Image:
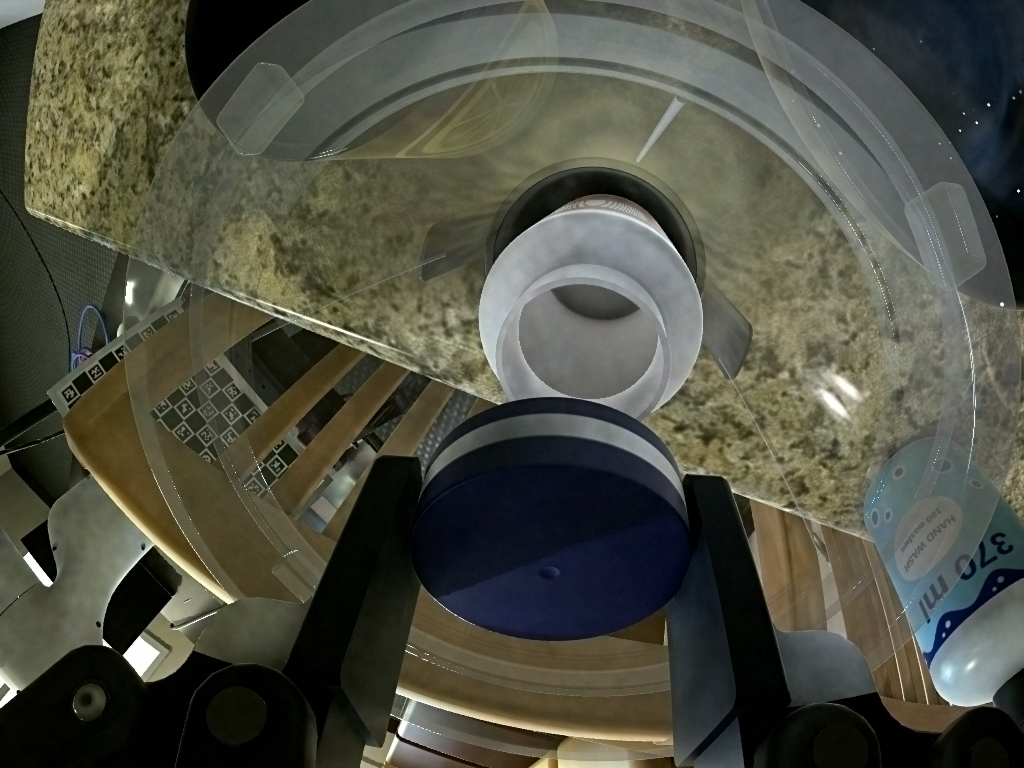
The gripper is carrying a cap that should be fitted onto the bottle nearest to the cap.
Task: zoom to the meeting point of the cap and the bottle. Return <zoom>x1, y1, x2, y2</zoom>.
<zoom>280, 120, 850, 690</zoom>
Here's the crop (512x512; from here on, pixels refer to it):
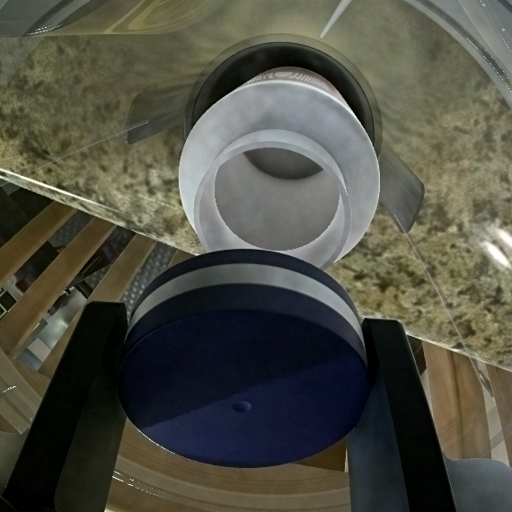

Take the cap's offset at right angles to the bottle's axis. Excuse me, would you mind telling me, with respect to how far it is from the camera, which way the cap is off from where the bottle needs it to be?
Too far from the camera

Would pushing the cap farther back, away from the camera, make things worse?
Yes

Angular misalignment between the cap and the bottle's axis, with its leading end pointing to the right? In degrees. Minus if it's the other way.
-7

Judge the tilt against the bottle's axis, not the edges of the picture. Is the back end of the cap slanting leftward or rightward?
It slants rightward.
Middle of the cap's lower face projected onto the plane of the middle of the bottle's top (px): x=259, y=282
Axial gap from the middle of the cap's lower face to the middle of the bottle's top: 21.5 mm

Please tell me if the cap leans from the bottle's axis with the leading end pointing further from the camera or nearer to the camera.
Nearer

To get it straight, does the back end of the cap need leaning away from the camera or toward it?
Toward the camera
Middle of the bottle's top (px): x=271, y=219
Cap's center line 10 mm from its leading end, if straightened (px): x=235, y=385
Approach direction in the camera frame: [0.21, -0.42, 0.88]
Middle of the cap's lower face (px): x=244, y=345
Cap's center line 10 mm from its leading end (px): x=242, y=390
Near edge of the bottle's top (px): x=286, y=142
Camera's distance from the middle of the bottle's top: 8.6 cm
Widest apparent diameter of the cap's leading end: 231 px
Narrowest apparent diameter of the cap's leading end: 167 px
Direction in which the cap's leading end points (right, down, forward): [0.09, -0.50, 0.86]
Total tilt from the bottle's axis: 8°
